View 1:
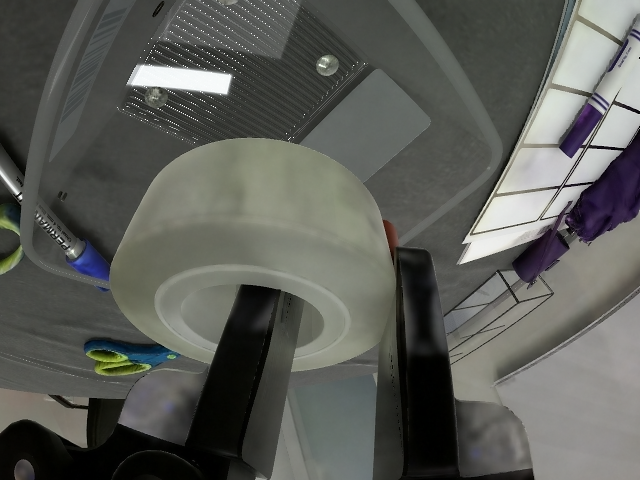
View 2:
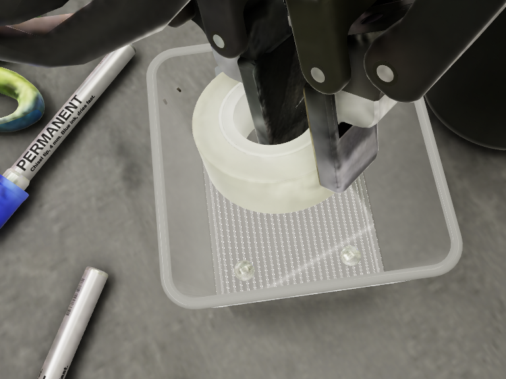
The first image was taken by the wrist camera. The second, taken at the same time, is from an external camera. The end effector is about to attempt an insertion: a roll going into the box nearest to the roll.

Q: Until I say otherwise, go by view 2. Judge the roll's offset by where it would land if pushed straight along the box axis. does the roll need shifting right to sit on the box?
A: yes

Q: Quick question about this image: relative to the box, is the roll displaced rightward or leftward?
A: It's displaced leftward.

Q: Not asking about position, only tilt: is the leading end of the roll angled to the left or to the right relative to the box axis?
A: Right

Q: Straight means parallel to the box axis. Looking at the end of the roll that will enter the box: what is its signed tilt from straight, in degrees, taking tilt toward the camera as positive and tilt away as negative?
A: 12°

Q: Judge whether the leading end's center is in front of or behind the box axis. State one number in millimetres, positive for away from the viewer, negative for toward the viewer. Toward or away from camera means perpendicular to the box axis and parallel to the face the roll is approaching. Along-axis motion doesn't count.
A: -2.9

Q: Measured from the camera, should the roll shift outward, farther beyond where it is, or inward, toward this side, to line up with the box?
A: Outward
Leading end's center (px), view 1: (265, 245)
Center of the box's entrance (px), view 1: (261, 202)
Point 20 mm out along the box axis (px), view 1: (277, 279)
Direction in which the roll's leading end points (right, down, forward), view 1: [-0.03, -0.73, 0.68]
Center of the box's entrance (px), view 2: (293, 151)
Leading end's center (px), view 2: (283, 148)
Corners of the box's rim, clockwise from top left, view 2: (153, 57), (394, 23), (458, 261), (172, 302)
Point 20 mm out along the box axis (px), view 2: (294, 126)
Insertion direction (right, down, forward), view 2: [0.05, 0.34, 0.94]
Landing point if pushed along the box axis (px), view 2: (283, 158)
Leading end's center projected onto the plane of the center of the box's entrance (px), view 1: (260, 216)

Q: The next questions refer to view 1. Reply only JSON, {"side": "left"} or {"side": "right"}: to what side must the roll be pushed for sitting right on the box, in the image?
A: {"side": "right"}
